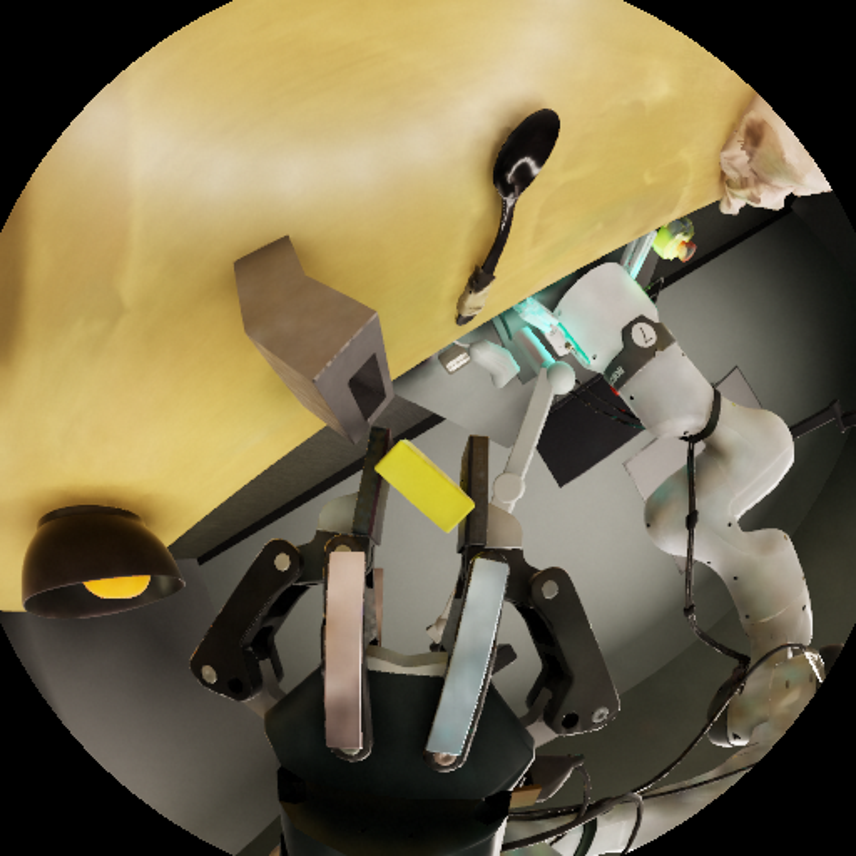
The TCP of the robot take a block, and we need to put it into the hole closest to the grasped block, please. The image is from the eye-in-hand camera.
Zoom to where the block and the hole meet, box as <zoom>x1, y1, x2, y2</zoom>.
<zoom>210, 270, 540, 600</zoom>
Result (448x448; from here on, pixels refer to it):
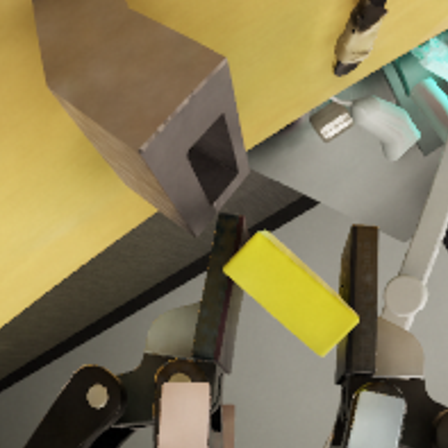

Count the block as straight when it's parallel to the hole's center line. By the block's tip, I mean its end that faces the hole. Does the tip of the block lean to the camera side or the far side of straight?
It leans to the camera side, by 8.4°.

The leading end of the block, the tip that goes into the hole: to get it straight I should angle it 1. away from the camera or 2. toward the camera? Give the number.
1

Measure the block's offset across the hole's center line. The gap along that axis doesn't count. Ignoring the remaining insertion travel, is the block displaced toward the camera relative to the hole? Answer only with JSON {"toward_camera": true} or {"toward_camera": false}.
{"toward_camera": true}

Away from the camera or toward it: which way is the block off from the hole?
toward

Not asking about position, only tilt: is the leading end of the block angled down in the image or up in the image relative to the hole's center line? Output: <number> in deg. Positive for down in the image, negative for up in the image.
-8.6

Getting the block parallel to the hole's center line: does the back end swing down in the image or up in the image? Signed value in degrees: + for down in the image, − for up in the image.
-8.6

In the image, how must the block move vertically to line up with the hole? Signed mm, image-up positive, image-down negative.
+12.6 mm

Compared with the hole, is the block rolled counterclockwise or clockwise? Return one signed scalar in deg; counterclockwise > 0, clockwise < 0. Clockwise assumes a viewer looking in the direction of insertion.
13.5

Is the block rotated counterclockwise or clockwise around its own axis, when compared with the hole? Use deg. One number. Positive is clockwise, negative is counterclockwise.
-13.5

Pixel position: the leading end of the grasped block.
(247, 245)

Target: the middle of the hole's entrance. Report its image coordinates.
(216, 164)

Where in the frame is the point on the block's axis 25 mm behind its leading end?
(323, 315)

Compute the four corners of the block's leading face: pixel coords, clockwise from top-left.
(256, 225), (268, 229), (240, 260), (218, 267)

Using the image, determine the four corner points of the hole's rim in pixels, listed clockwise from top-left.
(223, 110), (239, 172), (211, 207), (185, 153)

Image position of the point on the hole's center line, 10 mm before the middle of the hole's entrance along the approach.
(245, 184)

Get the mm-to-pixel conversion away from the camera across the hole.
1.5

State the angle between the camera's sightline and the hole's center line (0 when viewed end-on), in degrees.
67.0 degrees

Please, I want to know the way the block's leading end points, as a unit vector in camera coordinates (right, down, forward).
[-0.73, -0.68, 0.05]

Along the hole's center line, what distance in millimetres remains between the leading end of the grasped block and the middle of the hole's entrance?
21.1 mm

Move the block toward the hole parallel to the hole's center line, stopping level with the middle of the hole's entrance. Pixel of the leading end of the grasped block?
(181, 199)
